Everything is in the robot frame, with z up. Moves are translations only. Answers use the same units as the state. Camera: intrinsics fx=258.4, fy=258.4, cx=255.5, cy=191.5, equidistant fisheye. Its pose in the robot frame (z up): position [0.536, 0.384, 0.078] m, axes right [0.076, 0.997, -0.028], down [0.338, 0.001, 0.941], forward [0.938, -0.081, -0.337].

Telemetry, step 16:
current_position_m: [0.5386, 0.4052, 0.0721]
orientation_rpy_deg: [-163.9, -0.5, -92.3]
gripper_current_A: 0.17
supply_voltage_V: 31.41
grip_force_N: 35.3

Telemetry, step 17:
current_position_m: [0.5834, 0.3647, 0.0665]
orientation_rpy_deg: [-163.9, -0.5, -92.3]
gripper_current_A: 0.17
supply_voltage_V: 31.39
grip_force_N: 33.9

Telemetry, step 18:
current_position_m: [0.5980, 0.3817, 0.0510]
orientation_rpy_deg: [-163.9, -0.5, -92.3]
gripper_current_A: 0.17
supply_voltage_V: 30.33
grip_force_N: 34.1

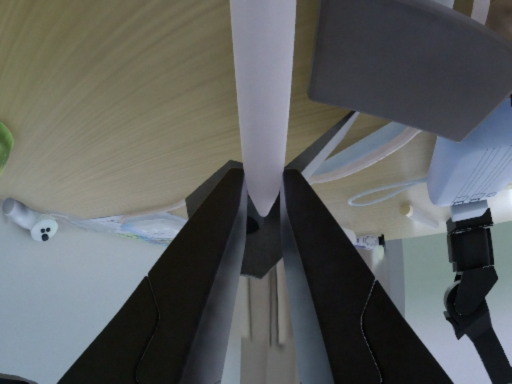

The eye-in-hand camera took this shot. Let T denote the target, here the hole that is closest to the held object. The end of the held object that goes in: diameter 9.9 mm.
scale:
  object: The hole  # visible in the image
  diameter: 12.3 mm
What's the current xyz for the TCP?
[0.5980, 0.3817, 0.0510]
